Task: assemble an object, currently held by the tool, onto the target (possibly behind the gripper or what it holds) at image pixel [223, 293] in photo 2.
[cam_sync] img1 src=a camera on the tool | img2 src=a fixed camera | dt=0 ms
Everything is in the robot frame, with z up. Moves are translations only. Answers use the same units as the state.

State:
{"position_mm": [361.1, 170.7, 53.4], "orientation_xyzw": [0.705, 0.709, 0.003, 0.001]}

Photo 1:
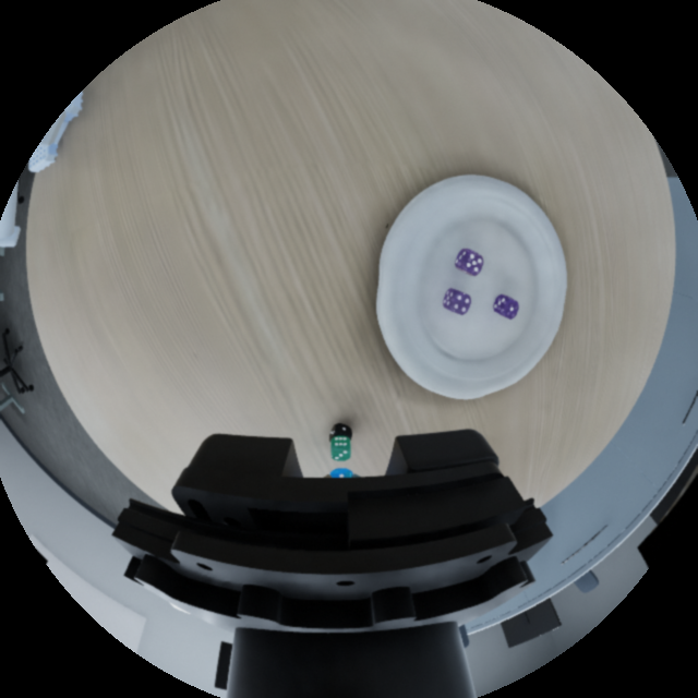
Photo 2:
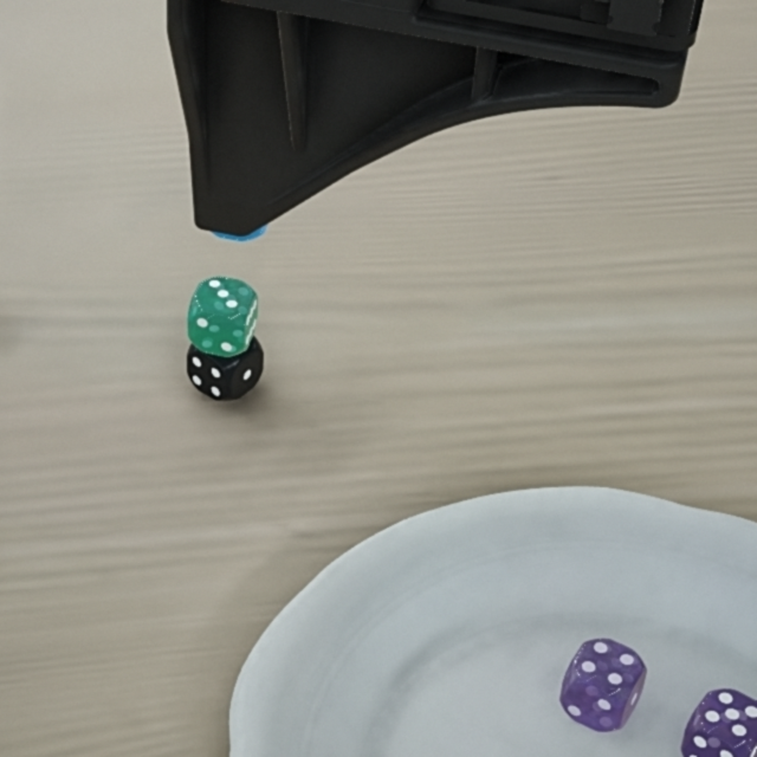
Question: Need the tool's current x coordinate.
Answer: 361.1

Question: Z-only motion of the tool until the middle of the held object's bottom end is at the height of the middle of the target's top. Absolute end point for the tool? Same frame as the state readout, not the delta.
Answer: [361.1, 170.7, 32.1]
